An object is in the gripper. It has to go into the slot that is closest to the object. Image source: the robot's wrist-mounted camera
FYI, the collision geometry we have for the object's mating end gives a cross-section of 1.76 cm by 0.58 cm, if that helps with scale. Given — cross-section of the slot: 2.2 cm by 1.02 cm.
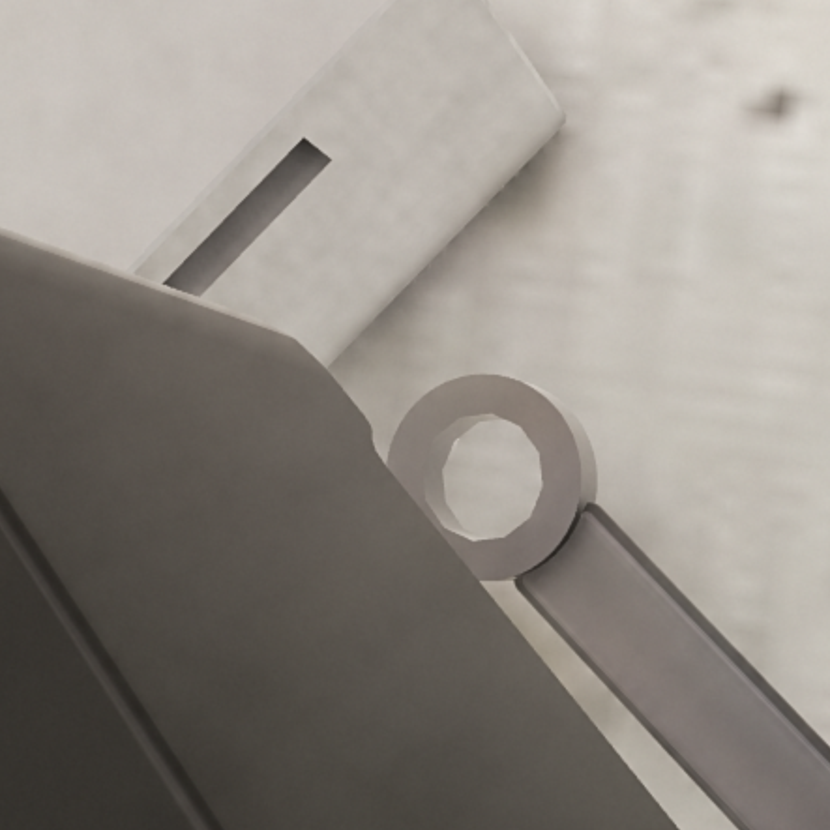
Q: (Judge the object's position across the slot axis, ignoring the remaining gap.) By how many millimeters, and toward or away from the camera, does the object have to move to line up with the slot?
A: 7 mm away from the camera.

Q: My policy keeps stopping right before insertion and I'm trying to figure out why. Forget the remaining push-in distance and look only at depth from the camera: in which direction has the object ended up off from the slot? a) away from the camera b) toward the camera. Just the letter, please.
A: b

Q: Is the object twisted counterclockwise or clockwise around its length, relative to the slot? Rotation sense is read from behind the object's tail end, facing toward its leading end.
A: counterclockwise

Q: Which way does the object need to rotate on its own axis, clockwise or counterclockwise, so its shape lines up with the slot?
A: clockwise

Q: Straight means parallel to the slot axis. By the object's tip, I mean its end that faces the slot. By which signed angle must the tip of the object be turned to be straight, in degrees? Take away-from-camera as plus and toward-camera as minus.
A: -3°

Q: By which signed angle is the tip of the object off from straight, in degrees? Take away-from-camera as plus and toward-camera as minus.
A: +3°

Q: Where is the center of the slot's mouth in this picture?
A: (238,231)

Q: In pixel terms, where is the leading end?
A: (424,407)

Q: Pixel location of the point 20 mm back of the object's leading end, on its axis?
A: (581,570)

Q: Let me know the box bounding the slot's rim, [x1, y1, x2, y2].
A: [140, 136, 332, 320]

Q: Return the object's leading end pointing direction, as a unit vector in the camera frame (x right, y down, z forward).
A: [-0.66, -0.67, 0.35]

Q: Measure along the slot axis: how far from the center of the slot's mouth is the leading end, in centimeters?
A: 2.7 cm

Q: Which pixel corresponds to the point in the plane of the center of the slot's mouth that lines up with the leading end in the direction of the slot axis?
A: (227,205)

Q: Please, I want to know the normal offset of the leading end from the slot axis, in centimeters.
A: 0.7
